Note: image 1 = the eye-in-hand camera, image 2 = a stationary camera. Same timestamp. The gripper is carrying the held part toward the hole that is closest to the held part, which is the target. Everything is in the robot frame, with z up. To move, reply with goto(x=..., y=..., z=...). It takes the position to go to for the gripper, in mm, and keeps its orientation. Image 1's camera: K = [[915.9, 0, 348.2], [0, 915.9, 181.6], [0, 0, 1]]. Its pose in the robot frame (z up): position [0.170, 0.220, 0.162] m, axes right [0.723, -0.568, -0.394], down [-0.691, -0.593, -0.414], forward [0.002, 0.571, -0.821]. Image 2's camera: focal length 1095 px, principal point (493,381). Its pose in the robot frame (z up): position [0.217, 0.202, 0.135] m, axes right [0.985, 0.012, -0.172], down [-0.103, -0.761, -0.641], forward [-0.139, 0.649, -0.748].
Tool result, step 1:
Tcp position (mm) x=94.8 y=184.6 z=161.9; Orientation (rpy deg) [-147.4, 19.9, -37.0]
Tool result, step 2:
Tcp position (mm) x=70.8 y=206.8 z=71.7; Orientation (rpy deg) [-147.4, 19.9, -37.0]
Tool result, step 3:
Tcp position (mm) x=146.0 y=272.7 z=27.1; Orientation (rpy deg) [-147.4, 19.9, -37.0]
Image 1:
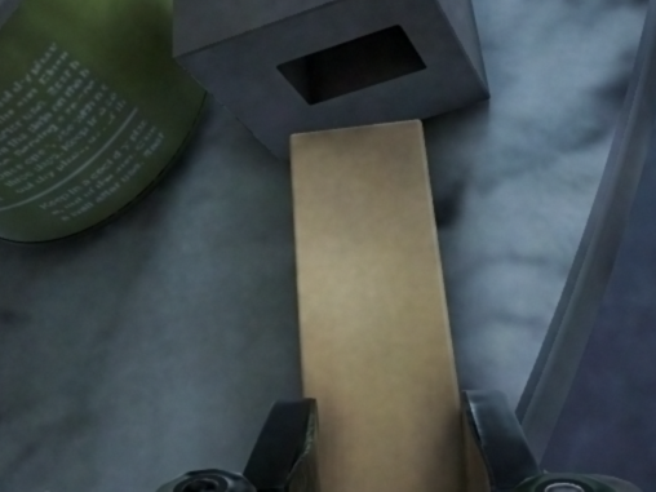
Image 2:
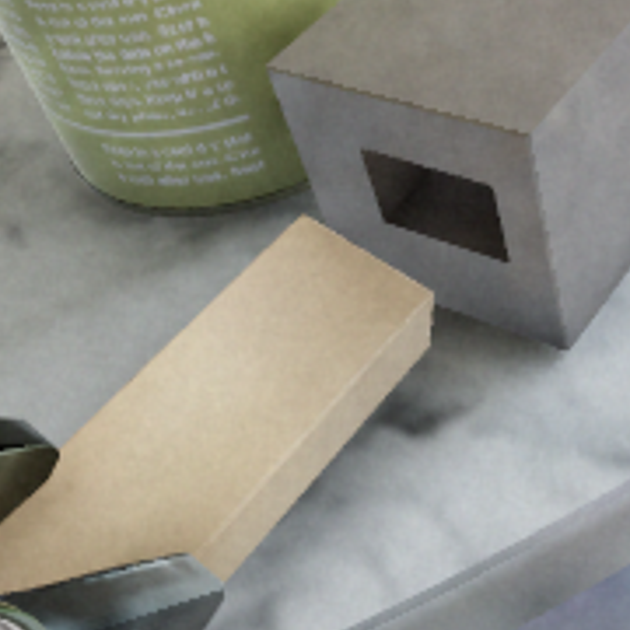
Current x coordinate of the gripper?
146.0 mm
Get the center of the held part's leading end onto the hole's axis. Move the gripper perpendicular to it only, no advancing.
goto(x=146.9, y=272.1, z=28.6)
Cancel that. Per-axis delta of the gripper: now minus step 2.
x=75.2 y=65.9 z=-44.6
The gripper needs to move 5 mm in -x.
goto(x=141.0, y=272.7, z=27.1)
